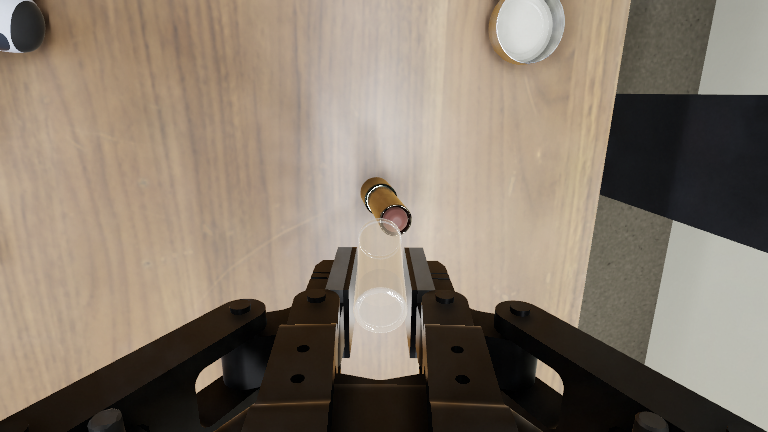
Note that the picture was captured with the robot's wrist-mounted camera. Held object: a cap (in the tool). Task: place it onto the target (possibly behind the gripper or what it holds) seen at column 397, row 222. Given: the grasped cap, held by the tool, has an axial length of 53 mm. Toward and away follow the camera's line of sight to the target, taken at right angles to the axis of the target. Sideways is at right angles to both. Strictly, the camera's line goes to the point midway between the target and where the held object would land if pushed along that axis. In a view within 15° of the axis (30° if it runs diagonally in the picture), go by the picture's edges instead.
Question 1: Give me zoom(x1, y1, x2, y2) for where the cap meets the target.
zoom(310, 190, 410, 290)
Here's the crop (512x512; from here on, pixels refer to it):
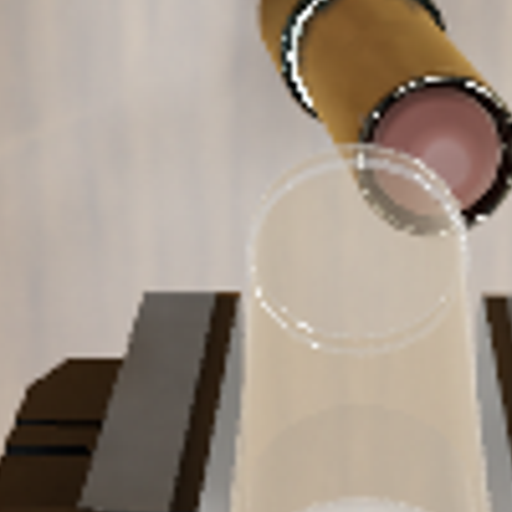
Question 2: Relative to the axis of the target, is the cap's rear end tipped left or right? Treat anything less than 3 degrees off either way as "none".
left
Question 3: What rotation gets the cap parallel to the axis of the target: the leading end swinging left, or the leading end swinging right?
left
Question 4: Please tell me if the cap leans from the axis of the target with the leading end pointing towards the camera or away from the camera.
towards
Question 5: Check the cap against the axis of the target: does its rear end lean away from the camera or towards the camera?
away
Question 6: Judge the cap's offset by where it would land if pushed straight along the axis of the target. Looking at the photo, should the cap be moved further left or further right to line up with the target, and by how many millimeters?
Further right, 9.8 mm
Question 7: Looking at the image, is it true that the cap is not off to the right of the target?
Yes
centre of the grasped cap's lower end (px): (357, 243)
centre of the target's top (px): (446, 166)
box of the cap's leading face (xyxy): [249, 143, 465, 338]
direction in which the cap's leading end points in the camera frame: [-0.01, -0.40, 0.92]
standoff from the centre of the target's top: 8.1 mm
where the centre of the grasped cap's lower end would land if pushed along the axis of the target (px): (342, 213)
